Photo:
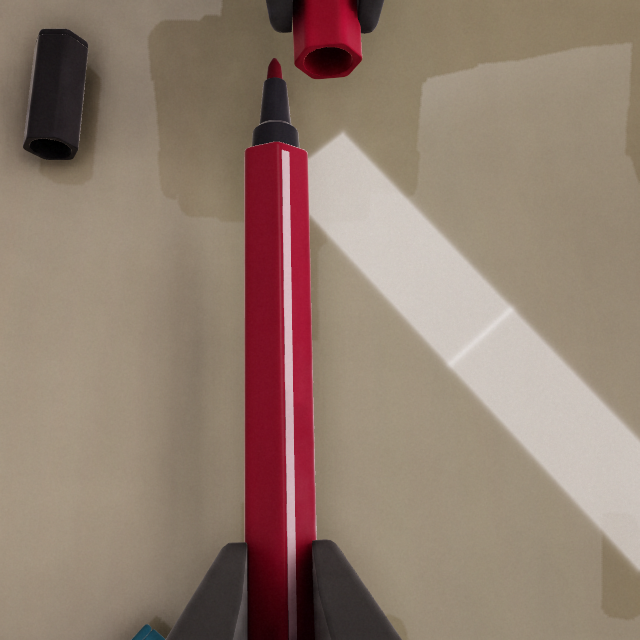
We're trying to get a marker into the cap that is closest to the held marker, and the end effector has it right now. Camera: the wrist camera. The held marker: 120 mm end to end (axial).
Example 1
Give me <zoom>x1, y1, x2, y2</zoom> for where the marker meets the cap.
<zoom>140, 0, 410, 270</zoom>
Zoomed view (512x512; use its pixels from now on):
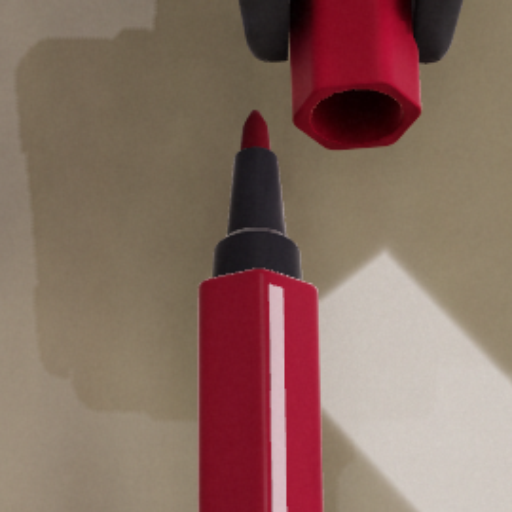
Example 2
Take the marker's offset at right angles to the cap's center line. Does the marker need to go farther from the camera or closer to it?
Farther from the camera, by 3.8 mm.
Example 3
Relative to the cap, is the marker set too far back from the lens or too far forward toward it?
Too far forward toward the lens, 3.8 mm.
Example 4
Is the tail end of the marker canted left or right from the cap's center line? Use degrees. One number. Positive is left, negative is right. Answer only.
0.8
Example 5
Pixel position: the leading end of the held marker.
(255, 110)
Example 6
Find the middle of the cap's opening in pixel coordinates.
(356, 118)
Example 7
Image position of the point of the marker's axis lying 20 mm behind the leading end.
(257, 324)
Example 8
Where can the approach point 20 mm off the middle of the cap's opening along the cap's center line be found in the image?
(366, 323)
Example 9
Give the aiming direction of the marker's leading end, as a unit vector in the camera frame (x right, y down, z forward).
[-0.02, -0.97, 0.23]
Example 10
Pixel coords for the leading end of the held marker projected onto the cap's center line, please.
(357, 132)
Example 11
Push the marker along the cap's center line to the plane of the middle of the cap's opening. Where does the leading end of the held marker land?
(254, 95)
